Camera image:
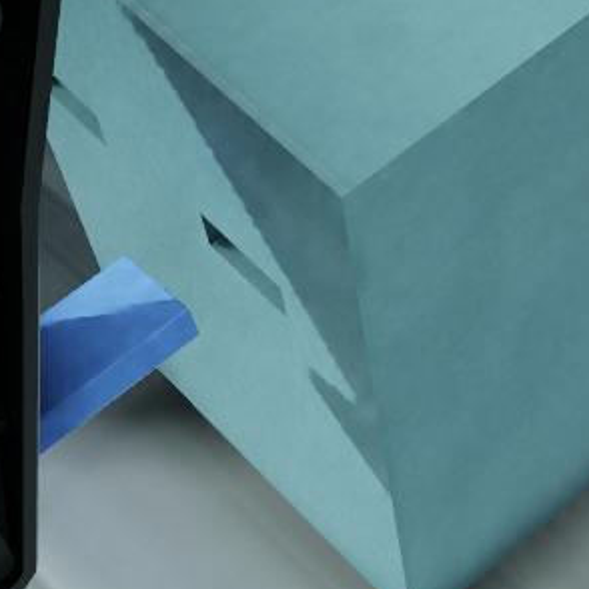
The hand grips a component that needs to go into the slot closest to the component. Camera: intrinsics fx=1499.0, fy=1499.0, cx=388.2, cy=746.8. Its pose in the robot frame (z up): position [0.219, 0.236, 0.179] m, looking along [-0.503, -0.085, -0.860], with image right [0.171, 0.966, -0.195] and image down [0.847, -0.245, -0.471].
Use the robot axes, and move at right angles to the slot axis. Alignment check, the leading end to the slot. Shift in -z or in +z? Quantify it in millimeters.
2.3 mm -z
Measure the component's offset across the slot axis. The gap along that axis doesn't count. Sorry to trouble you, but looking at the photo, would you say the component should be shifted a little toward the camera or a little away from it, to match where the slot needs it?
away
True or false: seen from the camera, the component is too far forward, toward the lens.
True
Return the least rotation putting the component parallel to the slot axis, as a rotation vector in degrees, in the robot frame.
[1, 0, -1]
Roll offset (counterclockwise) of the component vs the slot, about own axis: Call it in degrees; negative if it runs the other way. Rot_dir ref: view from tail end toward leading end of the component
11
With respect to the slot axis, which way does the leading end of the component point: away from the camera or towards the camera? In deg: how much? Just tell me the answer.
1° away
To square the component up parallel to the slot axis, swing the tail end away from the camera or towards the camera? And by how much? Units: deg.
1° away
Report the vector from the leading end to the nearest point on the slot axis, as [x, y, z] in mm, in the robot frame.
[0.4, 0.2, -2.3]
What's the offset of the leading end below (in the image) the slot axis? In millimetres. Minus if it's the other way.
-2.0
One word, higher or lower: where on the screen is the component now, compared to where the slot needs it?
higher
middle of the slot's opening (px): [243, 265]
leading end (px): [163, 293]
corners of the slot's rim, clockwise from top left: [200, 212], [280, 288], [287, 318], [209, 244]
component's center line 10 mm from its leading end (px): [63, 366]
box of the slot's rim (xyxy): [200, 212, 287, 318]
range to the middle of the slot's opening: 12.9 cm
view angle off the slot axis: 73°
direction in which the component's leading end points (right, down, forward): [0.75, -0.63, 0.19]
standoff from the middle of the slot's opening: 7.2 mm
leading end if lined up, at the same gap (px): [175, 316]
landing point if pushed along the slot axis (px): [233, 242]
